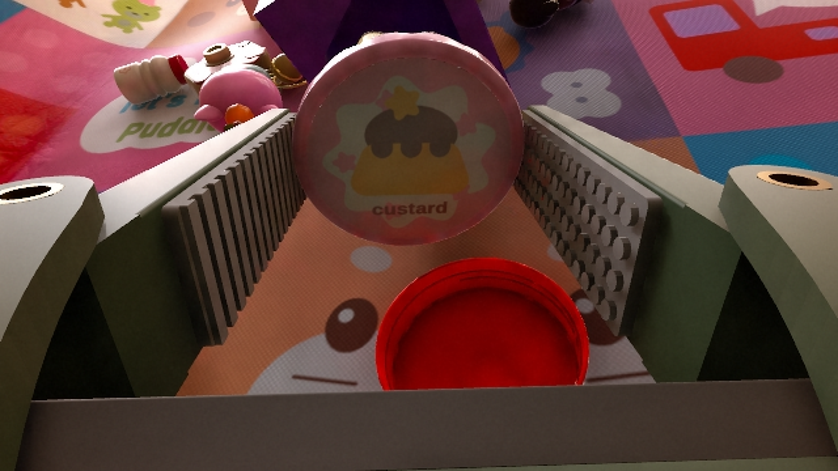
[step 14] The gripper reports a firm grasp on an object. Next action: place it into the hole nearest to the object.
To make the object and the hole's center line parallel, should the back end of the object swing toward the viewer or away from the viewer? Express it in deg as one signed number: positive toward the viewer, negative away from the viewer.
-8
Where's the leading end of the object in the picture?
(400, 92)
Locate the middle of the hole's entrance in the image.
(397, 59)
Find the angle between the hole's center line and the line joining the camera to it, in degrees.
26 degrees
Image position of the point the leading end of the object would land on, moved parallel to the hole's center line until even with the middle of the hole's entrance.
(397, 57)
